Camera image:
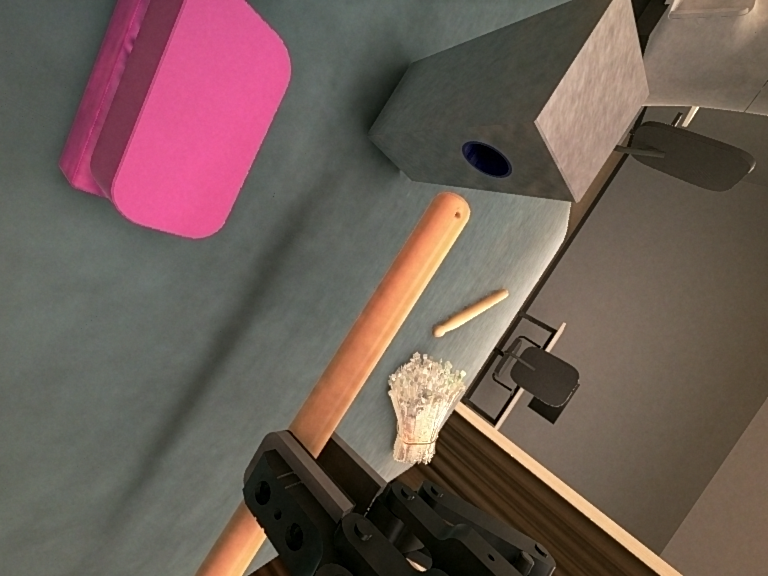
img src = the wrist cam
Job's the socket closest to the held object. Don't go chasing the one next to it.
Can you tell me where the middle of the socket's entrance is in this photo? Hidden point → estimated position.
(486, 160)
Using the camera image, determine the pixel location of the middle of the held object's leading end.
(457, 197)
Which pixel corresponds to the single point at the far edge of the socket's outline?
(480, 169)
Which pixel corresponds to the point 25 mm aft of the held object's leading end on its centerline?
(421, 255)
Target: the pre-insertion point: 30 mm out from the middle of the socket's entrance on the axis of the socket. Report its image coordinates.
(444, 225)
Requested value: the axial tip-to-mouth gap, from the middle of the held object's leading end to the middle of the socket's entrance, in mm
21 mm
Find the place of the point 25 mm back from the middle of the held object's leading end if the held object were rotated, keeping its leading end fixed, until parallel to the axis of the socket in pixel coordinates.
(421, 255)
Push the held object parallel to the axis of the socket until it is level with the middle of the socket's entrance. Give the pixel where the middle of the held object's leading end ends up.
(488, 149)
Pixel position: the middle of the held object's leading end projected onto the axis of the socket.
(457, 205)
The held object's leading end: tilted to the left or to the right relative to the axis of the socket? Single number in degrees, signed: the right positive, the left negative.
0
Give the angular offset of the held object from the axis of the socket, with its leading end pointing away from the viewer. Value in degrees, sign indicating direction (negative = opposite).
0
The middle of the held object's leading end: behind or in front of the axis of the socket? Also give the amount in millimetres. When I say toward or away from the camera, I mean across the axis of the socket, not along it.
In front, 8 mm
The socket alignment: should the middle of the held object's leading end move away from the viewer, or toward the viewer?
Away
